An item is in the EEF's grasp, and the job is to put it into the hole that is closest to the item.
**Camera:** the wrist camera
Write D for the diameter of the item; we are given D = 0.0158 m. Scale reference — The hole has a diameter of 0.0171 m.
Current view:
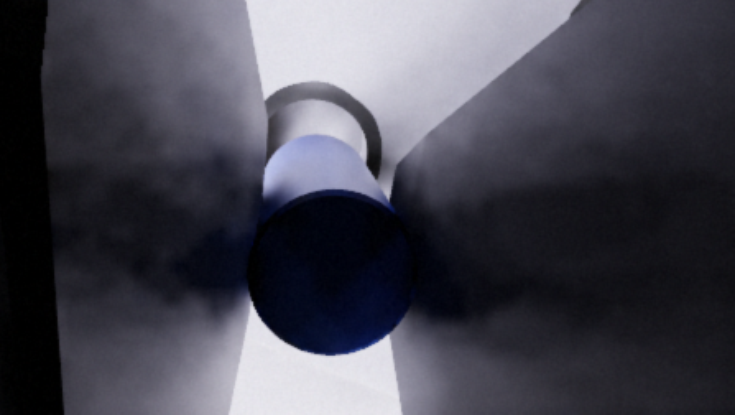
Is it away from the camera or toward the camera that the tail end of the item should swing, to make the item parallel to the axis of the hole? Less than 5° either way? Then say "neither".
Away
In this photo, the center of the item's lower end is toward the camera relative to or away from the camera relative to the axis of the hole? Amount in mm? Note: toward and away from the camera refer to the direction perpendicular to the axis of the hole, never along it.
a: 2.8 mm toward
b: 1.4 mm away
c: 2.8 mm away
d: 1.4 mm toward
c
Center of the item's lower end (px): (316, 187)
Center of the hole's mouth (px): (311, 154)
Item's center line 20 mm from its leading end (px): (321, 214)
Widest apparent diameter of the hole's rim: 112 px
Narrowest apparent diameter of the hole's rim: 106 px
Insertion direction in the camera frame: [-0.13, -0.32, 0.94]
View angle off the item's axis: 10°
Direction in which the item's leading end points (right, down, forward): [-0.12, -0.15, 0.98]
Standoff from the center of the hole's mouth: 7.6 mm
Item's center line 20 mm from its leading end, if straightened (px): (324, 239)
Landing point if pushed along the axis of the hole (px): (313, 171)
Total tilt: 10°
